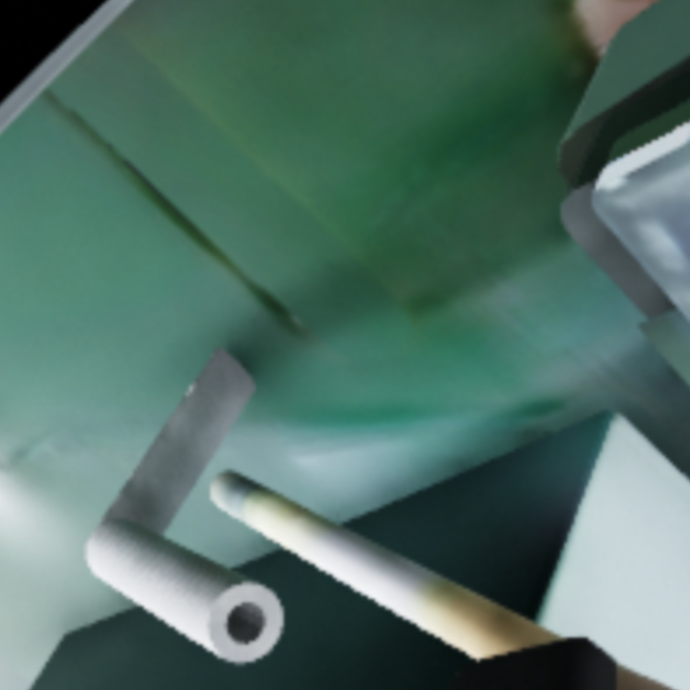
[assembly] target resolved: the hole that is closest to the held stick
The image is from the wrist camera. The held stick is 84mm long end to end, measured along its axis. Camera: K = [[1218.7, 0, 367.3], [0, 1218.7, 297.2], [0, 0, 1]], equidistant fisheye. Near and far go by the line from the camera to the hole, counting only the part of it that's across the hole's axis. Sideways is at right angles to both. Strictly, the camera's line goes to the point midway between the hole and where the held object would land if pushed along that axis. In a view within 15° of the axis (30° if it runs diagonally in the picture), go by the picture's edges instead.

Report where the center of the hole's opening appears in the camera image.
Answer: (245, 623)

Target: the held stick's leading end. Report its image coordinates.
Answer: (228, 489)

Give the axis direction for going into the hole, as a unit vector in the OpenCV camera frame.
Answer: [-0.52, -0.01, 0.85]

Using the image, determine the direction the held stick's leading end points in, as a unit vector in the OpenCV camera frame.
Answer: [-0.48, -0.07, 0.88]

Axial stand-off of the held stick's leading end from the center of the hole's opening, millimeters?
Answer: 3.4 mm

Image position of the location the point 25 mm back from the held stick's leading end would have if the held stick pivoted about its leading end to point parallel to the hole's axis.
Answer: (329, 524)

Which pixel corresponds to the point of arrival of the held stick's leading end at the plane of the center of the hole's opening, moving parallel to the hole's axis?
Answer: (216, 485)

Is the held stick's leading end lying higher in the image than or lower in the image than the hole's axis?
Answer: Higher

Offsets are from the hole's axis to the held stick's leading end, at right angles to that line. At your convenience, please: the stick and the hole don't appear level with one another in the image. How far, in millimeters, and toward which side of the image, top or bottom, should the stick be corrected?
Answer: Toward the bottom, 14.4 mm

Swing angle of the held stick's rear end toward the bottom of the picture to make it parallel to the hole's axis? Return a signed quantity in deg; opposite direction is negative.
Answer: -4.5

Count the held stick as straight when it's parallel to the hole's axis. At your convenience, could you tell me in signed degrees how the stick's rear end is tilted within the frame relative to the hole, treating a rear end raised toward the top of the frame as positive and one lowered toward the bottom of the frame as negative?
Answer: -4.5°

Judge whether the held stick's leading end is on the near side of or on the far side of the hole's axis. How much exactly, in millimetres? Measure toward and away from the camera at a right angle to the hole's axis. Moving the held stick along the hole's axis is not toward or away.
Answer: 12.0 mm to the near side

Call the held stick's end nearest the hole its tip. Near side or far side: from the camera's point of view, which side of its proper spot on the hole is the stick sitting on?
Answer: Near side
